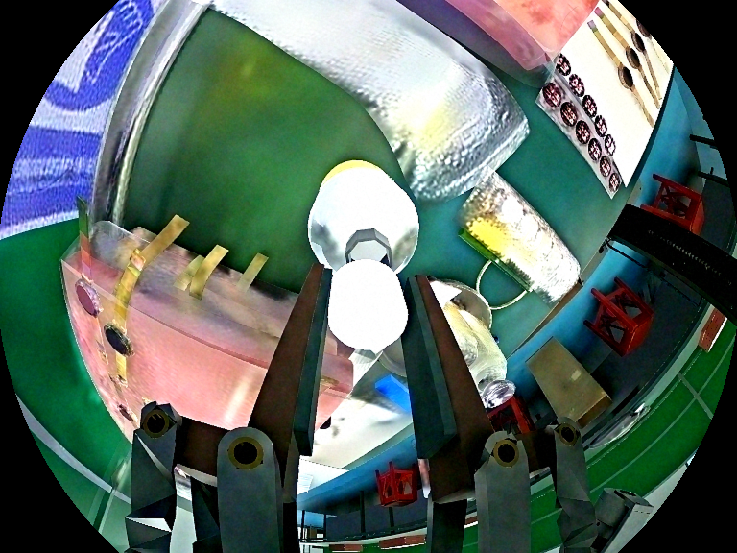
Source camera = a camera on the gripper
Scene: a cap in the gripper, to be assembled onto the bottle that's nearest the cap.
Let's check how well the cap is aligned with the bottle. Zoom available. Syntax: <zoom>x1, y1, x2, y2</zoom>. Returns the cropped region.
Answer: <zoom>300, 180, 460, 340</zoom>
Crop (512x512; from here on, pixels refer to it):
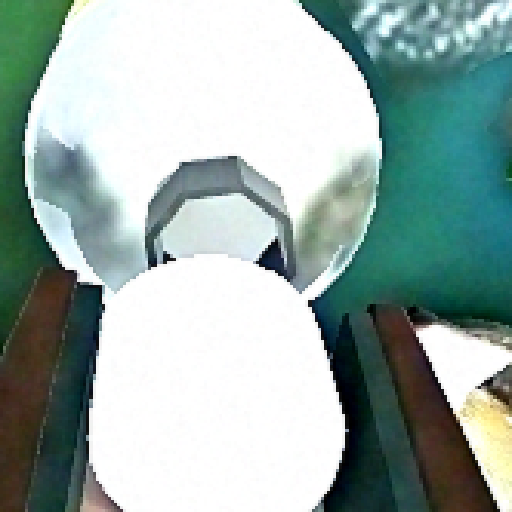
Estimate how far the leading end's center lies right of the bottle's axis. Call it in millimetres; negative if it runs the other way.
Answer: -2.9
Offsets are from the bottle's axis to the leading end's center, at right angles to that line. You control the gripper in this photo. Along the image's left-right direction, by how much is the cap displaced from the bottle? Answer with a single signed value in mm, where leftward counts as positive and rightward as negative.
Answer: +2.9 mm
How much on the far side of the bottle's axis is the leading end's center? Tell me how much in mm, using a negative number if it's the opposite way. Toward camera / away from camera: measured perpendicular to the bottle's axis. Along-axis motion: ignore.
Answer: +2.3
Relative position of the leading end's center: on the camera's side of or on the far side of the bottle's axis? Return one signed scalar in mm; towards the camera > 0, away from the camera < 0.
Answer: -2.3
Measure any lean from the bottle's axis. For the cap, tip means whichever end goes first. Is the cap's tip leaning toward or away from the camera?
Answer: It's leaning toward the camera.
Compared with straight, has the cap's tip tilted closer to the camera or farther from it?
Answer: Closer to the camera.
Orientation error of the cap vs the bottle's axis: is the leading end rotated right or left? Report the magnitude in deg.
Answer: 1 deg right
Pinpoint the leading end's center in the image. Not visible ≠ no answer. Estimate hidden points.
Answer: [207, 355]
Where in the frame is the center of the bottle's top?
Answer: [220, 257]
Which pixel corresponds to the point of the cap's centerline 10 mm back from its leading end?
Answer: [209, 406]
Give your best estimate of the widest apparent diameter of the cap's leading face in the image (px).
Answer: 225
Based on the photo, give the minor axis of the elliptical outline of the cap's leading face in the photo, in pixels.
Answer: 182
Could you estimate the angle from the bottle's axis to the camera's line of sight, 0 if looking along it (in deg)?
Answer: 23
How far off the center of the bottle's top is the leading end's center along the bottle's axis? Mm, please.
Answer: 24.8 mm
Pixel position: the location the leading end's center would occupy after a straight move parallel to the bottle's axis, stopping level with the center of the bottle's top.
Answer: [202, 272]
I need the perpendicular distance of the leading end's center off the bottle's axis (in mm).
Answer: 3.7
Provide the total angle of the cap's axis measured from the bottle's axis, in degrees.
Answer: 5
